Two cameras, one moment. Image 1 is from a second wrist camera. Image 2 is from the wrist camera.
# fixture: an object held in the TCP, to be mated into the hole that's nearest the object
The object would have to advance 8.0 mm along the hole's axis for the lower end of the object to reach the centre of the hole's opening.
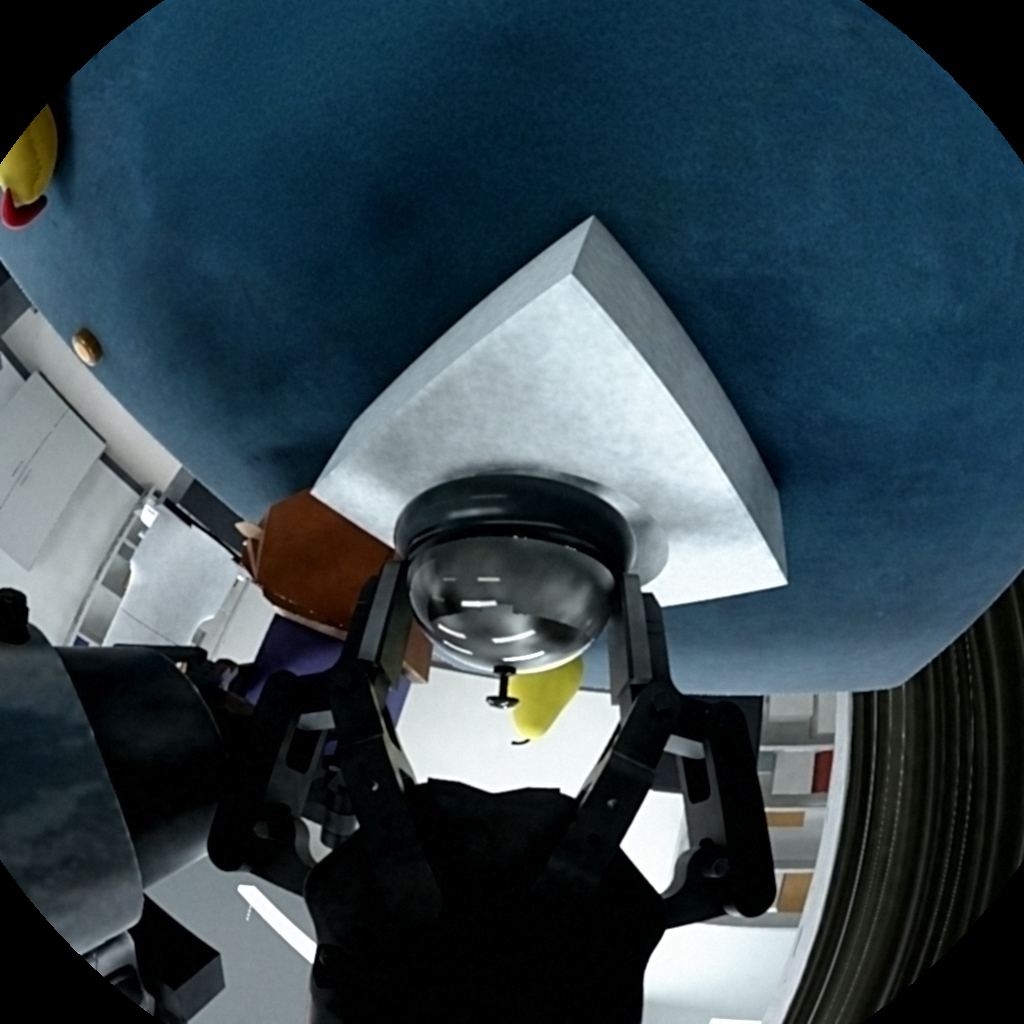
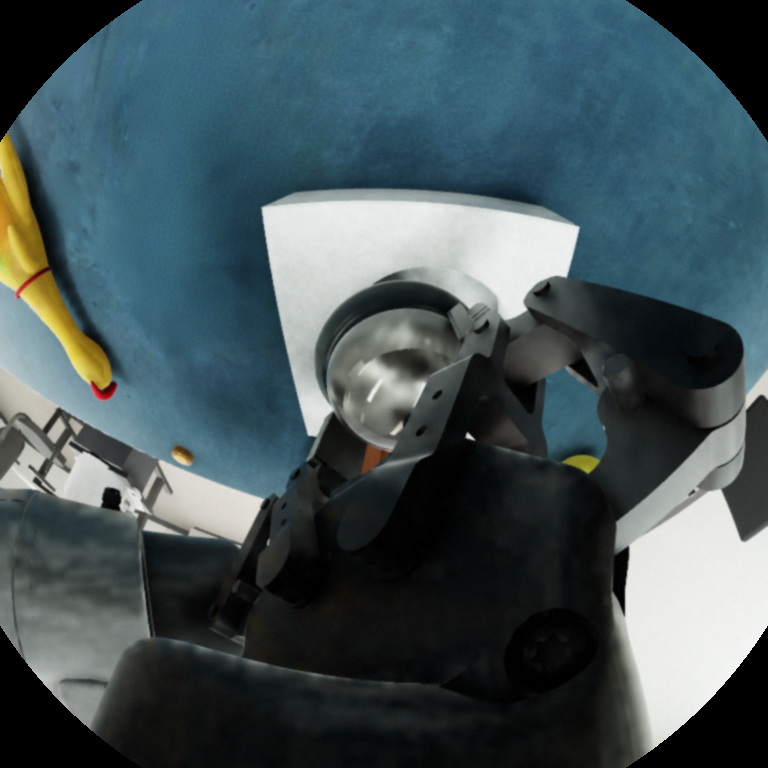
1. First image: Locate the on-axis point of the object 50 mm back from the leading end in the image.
(502,697)

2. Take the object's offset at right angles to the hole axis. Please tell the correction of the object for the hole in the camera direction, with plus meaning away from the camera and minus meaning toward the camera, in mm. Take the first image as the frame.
+4.7 mm

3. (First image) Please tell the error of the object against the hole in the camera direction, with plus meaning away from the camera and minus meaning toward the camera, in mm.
-4.7 mm

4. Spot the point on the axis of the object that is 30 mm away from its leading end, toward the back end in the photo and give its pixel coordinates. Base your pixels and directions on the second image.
(408,402)

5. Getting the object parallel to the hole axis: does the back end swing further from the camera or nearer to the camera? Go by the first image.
Further

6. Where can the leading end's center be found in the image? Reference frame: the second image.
(401,364)

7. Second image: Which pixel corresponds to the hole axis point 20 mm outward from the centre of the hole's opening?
(429,375)

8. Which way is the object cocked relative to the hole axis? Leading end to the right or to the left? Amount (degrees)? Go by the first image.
Left, 11 degrees

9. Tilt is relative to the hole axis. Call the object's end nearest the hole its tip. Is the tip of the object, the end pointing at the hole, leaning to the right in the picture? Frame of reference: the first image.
No

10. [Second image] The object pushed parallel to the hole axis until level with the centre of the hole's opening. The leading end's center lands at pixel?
(401,353)

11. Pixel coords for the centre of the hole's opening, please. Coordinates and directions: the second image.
(427,348)

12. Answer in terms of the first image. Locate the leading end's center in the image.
(513,550)

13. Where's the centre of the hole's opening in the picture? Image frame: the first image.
(551,545)

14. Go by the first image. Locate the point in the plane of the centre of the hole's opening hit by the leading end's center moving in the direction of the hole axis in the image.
(519,530)

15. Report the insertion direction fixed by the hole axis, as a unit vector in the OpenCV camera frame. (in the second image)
[0.08, -0.67, 0.74]

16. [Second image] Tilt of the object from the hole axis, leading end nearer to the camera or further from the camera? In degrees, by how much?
Further, 8 degrees

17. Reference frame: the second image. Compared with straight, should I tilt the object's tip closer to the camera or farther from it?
Closer to the camera.
